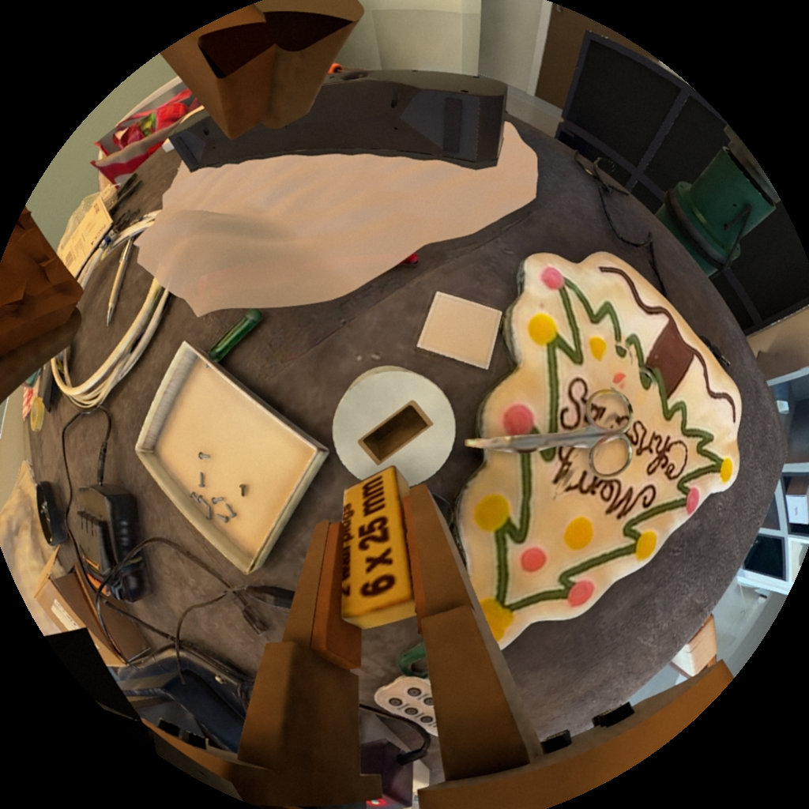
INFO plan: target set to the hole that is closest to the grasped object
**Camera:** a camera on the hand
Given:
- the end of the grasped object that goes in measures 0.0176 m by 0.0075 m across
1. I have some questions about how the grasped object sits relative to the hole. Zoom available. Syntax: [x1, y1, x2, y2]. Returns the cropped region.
[250, 310, 620, 680]
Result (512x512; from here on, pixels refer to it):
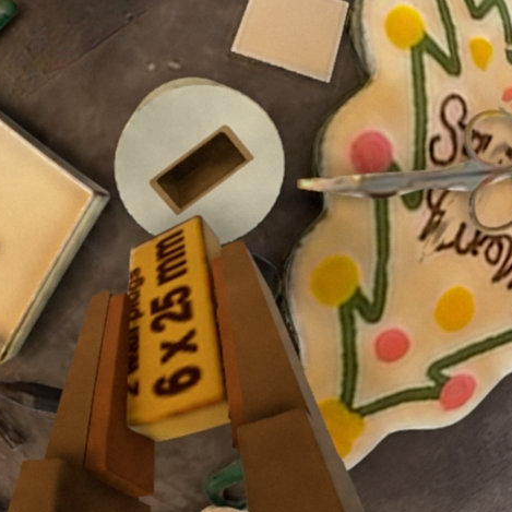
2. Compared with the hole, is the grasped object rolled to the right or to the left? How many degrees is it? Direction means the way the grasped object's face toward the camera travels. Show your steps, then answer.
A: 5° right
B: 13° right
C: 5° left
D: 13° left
Across its leading end, its midline runs from (140, 256) to (209, 221)
Matched to the hole, that would run from (142, 258) to (207, 219)
So it's rolled about 5° to the right
So: A
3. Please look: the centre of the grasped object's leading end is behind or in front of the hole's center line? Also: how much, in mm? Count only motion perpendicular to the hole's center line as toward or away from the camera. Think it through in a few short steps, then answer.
Leading end at (173, 239), hole at (201, 170)
Gap along the axis ≈ 9.4 mm
Pushed straight in, it lands at (173, 223)
Its miss has a component of 48.2 px away from the viewer
Scale that way ≈ 4.14 px/mm
Offset = 48.2 / 4.14 = 11.6 mm
So: Behind, 11.6 mm
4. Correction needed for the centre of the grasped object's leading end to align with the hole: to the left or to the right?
Right
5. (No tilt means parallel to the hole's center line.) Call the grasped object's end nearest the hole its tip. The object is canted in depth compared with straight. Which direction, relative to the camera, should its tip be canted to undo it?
Away from the camera
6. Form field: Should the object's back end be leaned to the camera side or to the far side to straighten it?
The back end should be leaned 15° to the camera side.
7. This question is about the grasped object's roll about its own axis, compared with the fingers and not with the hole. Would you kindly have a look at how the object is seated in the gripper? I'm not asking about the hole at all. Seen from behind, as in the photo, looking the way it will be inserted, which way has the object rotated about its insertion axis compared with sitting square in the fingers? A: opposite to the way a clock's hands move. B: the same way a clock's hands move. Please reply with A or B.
A
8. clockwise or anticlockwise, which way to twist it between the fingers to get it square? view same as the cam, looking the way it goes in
clockwise
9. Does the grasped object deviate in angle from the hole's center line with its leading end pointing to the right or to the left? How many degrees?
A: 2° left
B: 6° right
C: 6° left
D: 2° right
D
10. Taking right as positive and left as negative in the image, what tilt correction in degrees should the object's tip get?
-2°
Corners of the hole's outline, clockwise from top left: (154, 180), (223, 128), (247, 159), (179, 210)
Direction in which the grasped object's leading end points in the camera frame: [-0.10, -0.42, 0.90]
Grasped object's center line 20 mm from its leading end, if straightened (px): (176, 289)
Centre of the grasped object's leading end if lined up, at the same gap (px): (204, 182)
